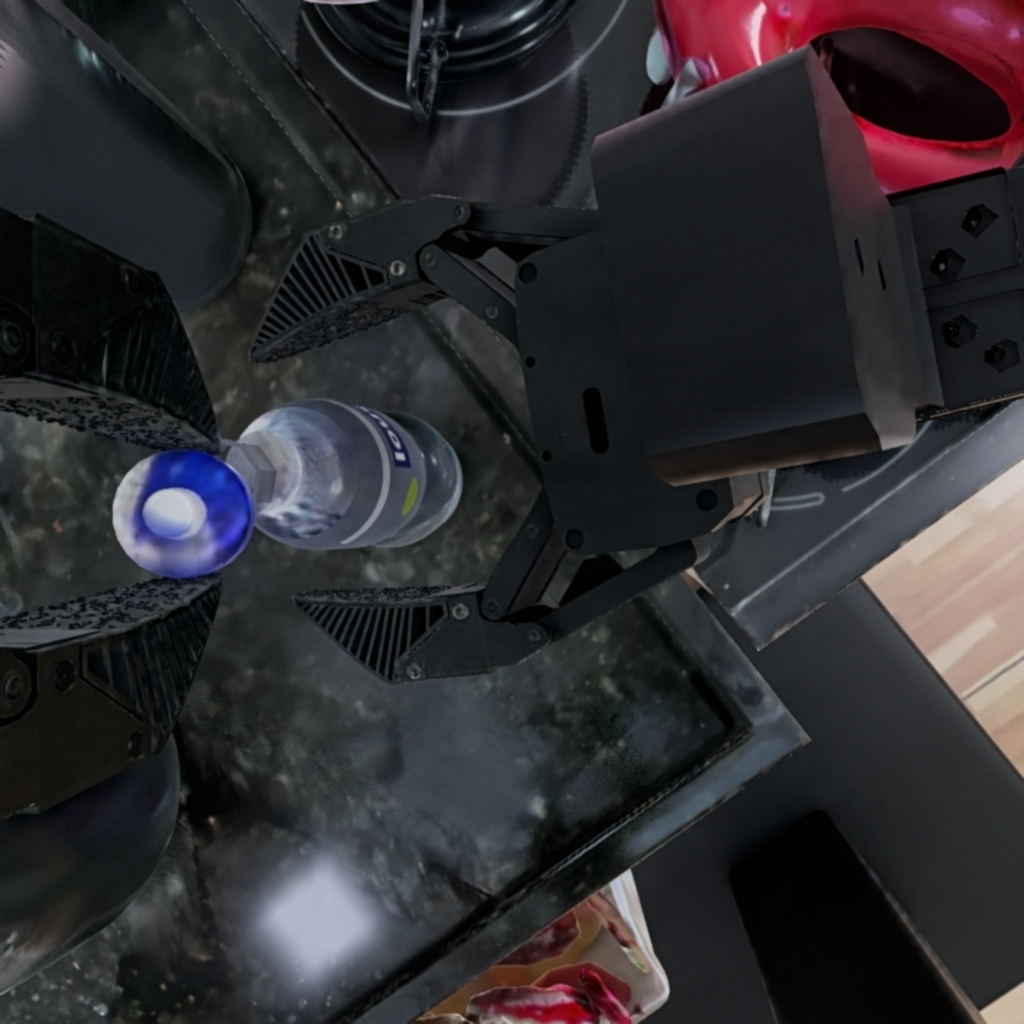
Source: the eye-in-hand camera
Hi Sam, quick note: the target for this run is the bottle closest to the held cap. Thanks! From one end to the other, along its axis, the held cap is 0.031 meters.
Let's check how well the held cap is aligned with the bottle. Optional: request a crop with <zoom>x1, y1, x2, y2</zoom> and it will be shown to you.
<zoom>0, 290, 360, 650</zoom>
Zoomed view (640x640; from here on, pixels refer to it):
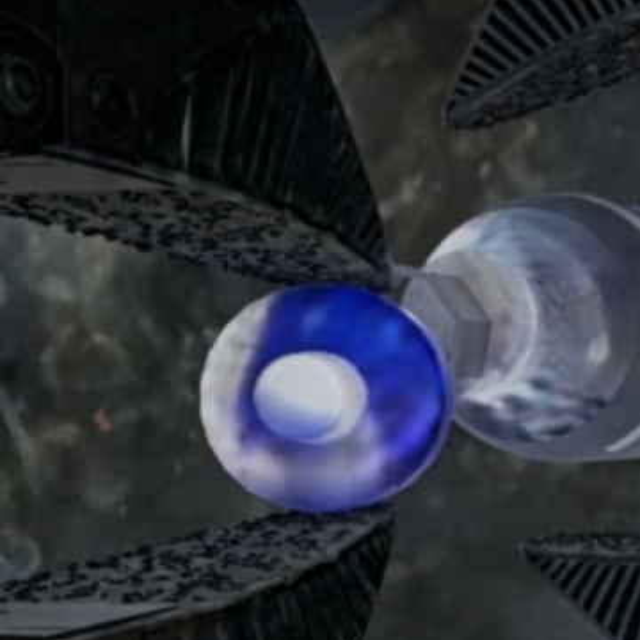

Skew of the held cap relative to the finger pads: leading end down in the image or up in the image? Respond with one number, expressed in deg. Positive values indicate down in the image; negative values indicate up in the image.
0

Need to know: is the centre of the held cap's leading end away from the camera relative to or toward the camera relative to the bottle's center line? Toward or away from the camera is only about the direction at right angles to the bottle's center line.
Toward

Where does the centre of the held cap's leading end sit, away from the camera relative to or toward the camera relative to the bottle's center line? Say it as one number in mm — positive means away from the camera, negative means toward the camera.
-8.1

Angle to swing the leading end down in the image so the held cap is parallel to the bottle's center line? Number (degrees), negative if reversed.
-2

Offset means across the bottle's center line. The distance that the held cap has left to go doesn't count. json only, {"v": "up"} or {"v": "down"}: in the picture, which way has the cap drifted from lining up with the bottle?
{"v": "down"}

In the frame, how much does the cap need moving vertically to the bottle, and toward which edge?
9.1 mm, toward the top edge

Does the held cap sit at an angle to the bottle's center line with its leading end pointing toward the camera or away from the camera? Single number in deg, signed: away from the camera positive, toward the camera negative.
18

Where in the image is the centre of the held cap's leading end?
(341, 398)

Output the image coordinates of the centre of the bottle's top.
(392, 337)

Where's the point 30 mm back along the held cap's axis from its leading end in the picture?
(300, 396)

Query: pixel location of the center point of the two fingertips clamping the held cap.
(350, 398)

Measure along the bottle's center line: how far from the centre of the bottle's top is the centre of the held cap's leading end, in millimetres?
32.7 mm

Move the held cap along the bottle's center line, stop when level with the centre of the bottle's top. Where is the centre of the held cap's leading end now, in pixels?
(441, 393)

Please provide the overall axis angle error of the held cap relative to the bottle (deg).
18°
